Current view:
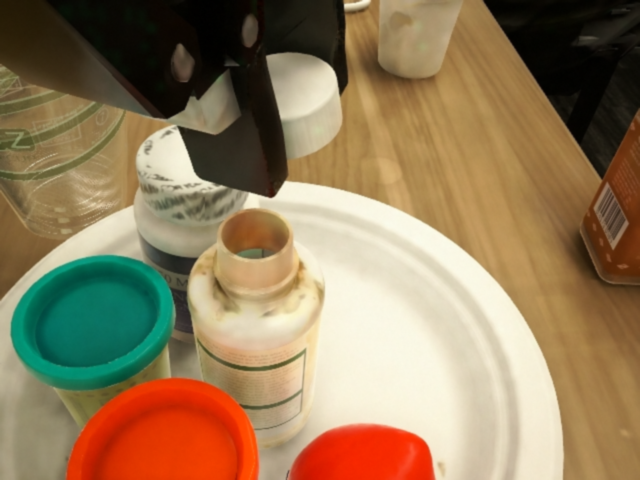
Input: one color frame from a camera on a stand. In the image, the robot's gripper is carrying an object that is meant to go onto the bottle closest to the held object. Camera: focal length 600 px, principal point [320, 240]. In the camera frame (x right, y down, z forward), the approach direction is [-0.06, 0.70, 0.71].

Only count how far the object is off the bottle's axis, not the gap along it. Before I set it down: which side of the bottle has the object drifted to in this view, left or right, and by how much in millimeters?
Right, 8 millimeters
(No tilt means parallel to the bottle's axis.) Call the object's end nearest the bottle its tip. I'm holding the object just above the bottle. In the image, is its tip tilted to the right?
Yes
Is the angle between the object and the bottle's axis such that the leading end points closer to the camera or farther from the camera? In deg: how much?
farther, 4°
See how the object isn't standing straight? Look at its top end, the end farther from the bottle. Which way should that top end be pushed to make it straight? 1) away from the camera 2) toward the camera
1
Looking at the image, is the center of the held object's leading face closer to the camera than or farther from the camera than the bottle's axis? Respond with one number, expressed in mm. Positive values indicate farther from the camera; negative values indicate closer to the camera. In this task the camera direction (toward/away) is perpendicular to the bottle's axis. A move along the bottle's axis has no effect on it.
2
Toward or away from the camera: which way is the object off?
Away from the camera
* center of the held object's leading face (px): [286, 123]
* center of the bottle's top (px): [255, 233]
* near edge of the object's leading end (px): [288, 161]
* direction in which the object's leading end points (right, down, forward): [0.11, 0.64, 0.76]
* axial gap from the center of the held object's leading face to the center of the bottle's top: 36 mm
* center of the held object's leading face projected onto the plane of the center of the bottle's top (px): [284, 228]
